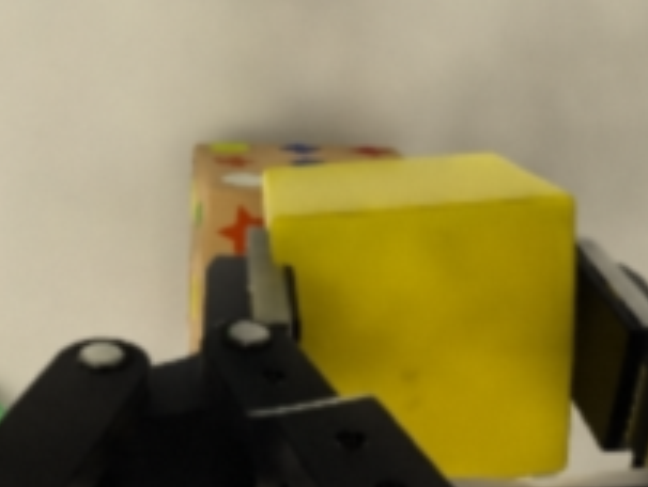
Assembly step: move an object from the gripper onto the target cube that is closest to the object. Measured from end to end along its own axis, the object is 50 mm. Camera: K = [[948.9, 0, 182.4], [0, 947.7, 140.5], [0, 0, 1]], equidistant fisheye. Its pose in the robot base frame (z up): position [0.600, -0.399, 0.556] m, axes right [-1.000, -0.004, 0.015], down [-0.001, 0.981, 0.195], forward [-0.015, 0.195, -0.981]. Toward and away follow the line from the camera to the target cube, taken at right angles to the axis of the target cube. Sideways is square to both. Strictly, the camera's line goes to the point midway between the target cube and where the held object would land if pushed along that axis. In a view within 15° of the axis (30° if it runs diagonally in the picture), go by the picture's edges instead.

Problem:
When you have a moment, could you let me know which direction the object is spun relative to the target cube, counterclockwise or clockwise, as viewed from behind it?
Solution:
Counterclockwise
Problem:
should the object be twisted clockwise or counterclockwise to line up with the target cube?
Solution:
clockwise
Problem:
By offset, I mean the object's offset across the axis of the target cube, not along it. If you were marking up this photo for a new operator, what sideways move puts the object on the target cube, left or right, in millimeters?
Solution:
Left, 16 mm
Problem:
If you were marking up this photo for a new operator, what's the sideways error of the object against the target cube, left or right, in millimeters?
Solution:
Right, 16 mm
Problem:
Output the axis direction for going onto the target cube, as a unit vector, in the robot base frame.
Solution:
[0.00, 0.00, -1.00]
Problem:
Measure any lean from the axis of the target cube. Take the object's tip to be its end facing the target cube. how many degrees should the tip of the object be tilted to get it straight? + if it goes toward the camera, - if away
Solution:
+5°
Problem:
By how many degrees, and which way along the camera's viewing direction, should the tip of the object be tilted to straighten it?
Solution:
5° toward the camera
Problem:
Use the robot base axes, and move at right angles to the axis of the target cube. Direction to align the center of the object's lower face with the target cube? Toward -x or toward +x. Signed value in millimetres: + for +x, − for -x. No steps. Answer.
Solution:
12
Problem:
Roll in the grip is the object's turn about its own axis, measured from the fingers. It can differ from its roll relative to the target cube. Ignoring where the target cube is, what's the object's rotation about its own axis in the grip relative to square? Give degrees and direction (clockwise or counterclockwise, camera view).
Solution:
6° counterclockwise
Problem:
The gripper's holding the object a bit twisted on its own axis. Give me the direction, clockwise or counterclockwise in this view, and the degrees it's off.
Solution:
Counterclockwise, 6°
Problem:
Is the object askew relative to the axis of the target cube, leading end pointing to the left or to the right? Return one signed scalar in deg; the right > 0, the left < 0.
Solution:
2
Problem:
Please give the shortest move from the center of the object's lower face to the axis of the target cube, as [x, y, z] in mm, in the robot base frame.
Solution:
[12.4, 10.8, 0.0]
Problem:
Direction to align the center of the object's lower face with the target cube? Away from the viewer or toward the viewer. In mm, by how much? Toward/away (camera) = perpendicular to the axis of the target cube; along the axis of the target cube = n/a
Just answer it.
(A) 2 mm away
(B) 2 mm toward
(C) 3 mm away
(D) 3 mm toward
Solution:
C
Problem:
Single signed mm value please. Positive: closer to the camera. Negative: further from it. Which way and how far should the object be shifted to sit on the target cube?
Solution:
-3
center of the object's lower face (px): (385, 274)
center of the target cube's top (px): (321, 315)
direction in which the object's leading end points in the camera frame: [0.05, -0.14, 0.99]
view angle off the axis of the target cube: 24°
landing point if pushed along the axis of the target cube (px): (380, 267)
